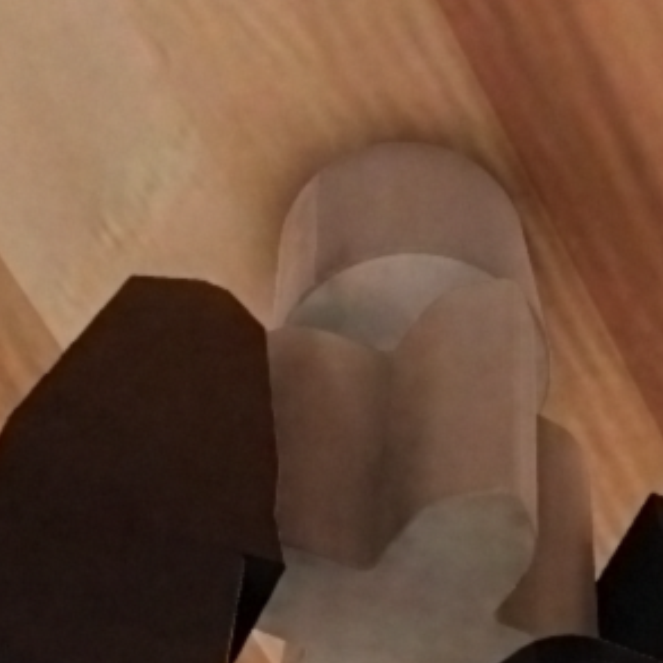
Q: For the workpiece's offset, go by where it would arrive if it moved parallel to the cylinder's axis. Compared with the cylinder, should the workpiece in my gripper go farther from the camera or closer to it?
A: It should go farther from the camera.

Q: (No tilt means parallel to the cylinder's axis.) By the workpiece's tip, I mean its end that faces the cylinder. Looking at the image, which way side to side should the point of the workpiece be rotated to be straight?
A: Left

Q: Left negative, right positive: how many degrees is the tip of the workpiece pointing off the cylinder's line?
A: 6°

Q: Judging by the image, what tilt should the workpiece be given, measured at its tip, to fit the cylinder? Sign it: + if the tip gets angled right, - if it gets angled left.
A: -6°

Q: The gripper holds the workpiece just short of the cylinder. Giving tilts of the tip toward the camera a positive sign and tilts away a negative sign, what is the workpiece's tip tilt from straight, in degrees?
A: +11°

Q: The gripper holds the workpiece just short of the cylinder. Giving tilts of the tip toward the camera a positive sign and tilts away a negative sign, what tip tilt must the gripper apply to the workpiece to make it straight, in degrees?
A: -11°

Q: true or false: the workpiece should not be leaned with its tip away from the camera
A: false
